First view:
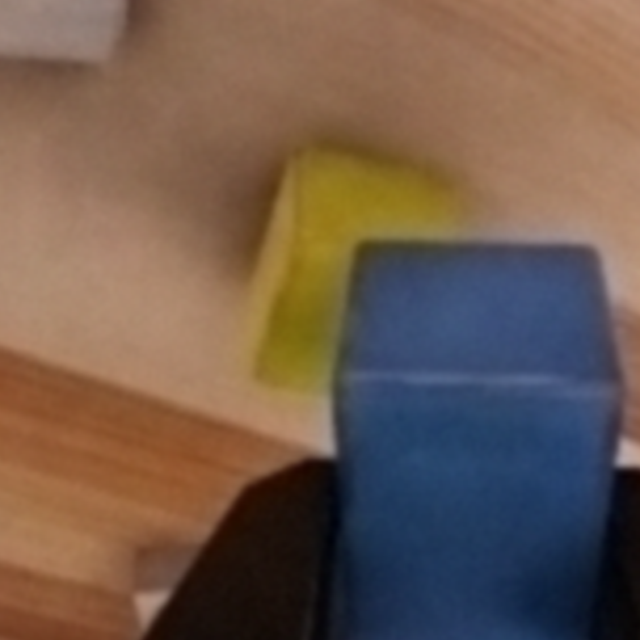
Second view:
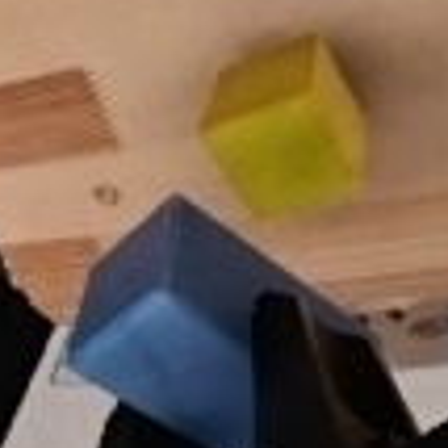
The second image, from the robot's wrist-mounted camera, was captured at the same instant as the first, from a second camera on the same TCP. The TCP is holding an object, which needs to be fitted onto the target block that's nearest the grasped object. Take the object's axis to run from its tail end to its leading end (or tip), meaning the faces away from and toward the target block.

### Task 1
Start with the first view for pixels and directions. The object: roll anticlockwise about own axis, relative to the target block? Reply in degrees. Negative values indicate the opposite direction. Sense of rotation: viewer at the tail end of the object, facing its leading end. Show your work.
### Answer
Across its leading end, its midline runs from (360, 433) to (578, 437)
Matched to the target block, that would run from (365, 405) to (569, 464)
So it's rolled about 19° anticlockwise
So: 19

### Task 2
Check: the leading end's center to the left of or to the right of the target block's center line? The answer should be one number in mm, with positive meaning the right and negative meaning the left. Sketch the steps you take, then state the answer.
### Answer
Leading end at (469, 435), target block at (360, 330)
Gap along the axis ≈ 32.7 mm
Pushed straight on, it lands at (438, 293)
Its miss has a component of 83.1 px to the right
Scale that way ≈ 6.38 px/mm
Offset = 83.1 / 6.38 = 13.0 mm
So: 13.0

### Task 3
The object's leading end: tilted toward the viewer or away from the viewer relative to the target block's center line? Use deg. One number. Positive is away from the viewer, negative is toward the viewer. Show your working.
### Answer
If it were straight, the object would be seen about 44° from end-on
It's seen about 40° from end-on
Its tail end leans 44 - 40 = 4° toward the viewer, so its leading end points away from the viewer
So: 4

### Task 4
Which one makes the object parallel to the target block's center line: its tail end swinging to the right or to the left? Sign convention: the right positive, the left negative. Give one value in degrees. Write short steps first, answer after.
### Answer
Leading end at (469, 435)
20 mm back along its center line: (470, 541)
If it were straight, that would be at (493, 547)
The difference has a component of 22.2 px to the left
At about 8.29 px/mm, that's 22.2 / 8.29 = 2.7 mm
Its tail end leans asin(2.7 / 20) = 8° that way, so its leading end points to the right
So: 8

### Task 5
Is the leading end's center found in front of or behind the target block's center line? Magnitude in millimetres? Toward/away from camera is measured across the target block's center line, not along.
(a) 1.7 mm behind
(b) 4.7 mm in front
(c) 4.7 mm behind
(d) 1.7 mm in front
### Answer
b

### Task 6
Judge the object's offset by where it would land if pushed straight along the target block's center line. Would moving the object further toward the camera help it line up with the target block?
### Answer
No
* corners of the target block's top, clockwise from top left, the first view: (298, 231), (481, 273), (415, 417), (248, 386)
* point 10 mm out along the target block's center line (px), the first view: (365, 370)
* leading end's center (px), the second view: (241, 304)
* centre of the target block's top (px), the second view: (280, 163)
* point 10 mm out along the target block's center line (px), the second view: (274, 191)
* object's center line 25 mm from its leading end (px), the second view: (236, 396)
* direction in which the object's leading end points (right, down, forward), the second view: [0.12, -0.51, 0.85]
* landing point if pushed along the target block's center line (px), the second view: (263, 205)
